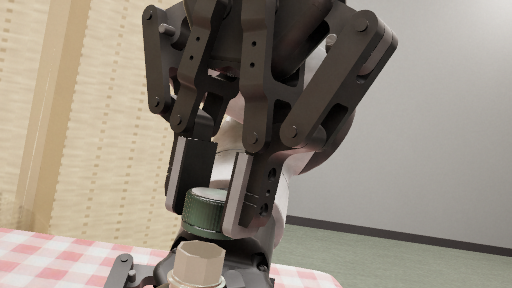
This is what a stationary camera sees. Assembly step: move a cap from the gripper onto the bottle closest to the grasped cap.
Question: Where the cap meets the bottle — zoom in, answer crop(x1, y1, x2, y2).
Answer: crop(130, 160, 250, 280)
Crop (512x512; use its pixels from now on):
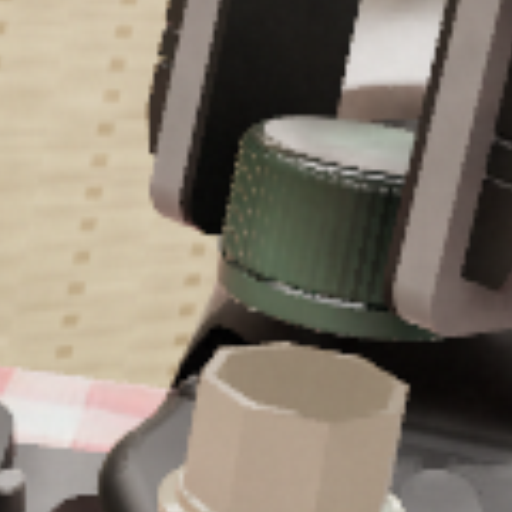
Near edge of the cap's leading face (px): [340, 336]
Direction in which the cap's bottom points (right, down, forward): [-0.19, 0.98, 0.07]
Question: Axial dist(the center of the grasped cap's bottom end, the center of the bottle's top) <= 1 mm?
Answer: No
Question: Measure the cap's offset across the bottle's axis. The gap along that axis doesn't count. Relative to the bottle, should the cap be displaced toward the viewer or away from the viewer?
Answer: Away from the viewer
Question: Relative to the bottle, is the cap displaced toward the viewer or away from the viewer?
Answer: Toward the viewer
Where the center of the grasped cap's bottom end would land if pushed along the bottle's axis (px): [329, 394]
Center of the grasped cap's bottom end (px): [346, 296]
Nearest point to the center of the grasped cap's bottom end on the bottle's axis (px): [322, 283]
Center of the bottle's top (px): [306, 380]
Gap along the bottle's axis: 11.6 mm
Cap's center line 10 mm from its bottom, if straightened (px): [361, 210]
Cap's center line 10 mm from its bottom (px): [363, 210]
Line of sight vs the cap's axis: 74 deg
